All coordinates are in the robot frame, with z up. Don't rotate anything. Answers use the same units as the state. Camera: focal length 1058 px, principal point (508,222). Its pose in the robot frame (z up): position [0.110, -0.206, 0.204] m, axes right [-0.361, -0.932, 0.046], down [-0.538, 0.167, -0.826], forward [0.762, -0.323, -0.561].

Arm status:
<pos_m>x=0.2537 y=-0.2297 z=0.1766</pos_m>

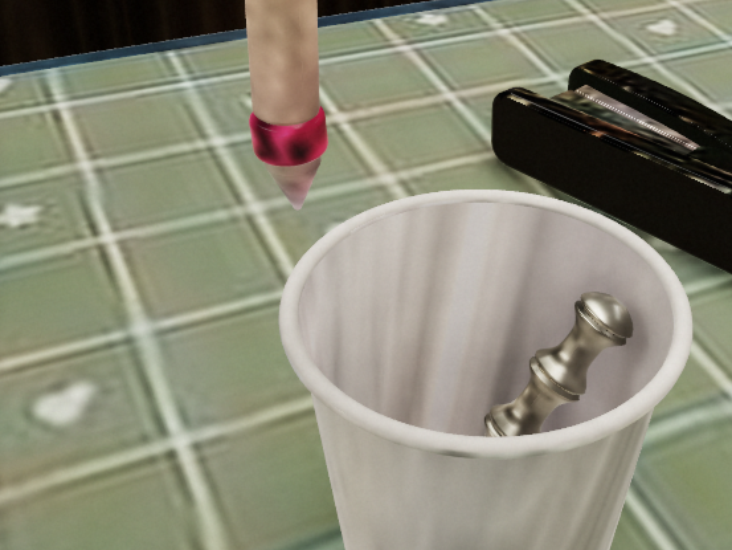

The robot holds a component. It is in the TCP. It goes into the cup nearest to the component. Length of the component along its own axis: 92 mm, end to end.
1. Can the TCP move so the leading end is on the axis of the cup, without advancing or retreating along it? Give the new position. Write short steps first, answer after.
Now at x=0.2537 y=-0.2297 z=0.1766
Move by x=-0.0120 y=-0.0306 z=0.0000
x: 0.2537 - 0.0120 = 0.2417
y: -0.2297 - 0.0306 = -0.2603
z: 0.1766 + 0.0000 = 0.1766
Answer: x=0.2417 y=-0.2603 z=0.1766
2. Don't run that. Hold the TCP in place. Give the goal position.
x=0.2537 y=-0.2297 z=0.1766
